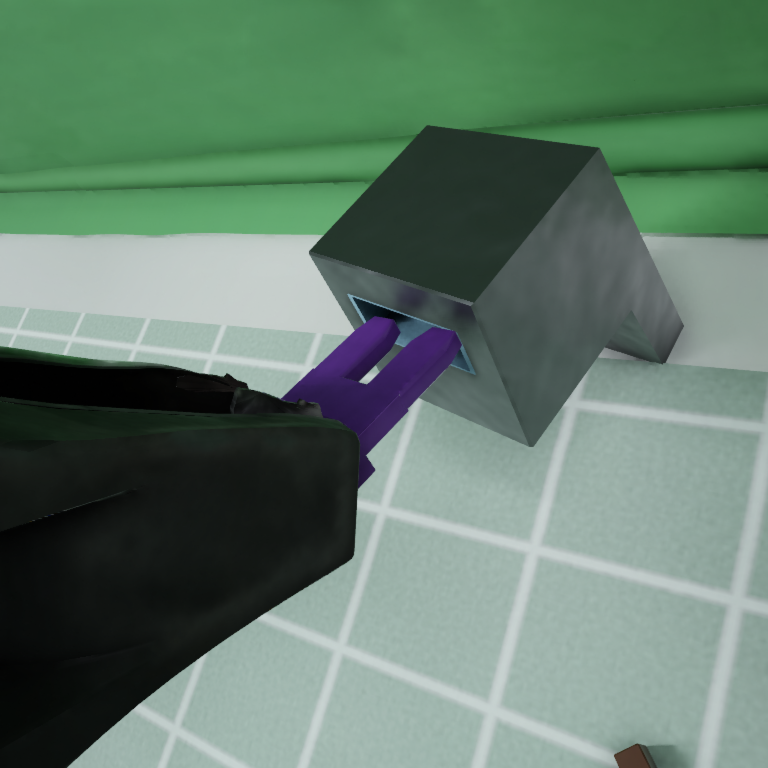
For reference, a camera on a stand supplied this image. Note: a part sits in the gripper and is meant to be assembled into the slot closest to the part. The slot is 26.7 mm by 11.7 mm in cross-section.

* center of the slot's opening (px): (409, 333)
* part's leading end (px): (418, 328)
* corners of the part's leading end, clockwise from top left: (374, 313), (458, 328), (467, 346), (383, 328)
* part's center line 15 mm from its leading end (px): (363, 382)
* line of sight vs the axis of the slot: 68 degrees
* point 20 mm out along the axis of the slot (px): (346, 408)
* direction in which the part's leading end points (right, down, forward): [0.66, -0.66, 0.36]
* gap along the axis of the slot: 2.2 mm
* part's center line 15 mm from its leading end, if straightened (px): (368, 388)
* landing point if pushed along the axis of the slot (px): (425, 319)

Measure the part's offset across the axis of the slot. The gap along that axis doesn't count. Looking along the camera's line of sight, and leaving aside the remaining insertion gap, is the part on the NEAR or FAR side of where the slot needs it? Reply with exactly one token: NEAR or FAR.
NEAR

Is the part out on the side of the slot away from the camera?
No

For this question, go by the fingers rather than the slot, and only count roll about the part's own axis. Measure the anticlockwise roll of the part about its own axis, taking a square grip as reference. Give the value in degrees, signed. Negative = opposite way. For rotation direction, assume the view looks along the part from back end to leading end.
2

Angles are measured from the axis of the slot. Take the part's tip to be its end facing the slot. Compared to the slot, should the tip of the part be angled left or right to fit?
Left.

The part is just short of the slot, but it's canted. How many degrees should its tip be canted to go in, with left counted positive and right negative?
+5°

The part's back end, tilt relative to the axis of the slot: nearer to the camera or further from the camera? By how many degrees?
3 degrees nearer

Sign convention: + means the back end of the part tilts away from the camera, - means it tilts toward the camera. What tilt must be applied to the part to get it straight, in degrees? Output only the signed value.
+3

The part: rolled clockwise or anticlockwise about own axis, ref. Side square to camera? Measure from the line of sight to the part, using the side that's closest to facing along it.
clockwise

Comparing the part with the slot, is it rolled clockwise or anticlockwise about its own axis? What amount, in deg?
12 degrees anticlockwise

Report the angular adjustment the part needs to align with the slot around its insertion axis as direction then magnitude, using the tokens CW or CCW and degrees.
CW 12

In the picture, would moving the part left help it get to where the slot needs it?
Yes
